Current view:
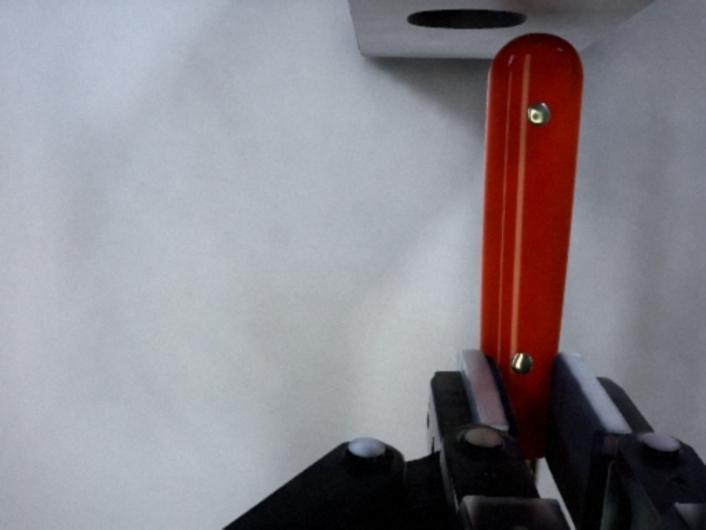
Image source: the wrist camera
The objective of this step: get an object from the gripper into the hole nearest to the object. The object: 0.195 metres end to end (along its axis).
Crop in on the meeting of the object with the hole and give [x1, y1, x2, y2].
[266, 0, 706, 440]
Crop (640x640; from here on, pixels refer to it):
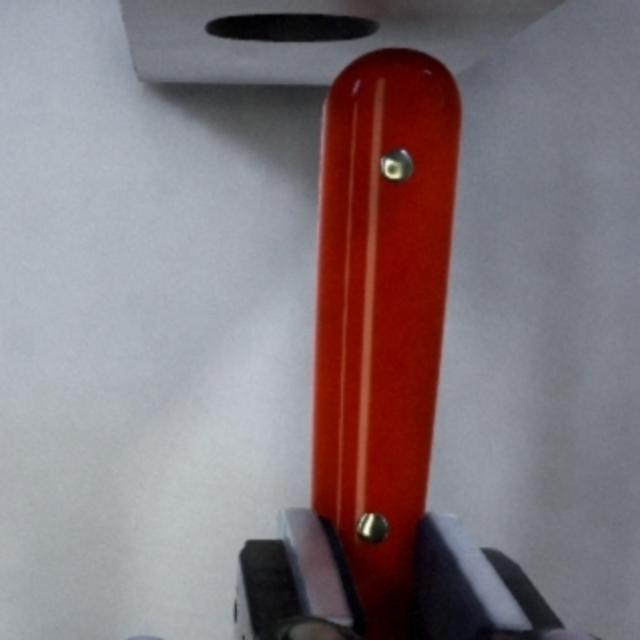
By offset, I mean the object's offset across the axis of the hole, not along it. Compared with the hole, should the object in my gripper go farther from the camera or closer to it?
It should go farther from the camera.
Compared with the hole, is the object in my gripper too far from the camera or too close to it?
It's too close to the camera.
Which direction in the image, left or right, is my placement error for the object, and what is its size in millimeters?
Right, 15 mm
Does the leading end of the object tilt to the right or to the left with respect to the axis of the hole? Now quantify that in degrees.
1° right
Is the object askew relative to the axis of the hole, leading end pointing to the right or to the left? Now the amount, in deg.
1° right
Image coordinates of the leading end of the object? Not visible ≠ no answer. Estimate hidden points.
(395, 48)
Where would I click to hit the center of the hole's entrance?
(291, 28)
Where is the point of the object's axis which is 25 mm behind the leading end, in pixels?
(384, 229)
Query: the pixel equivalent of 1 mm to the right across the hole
7.0
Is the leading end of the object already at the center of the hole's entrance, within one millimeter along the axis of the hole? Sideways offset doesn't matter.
No
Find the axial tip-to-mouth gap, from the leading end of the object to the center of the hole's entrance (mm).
3
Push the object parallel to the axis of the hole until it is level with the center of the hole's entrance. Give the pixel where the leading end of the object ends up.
(397, 23)
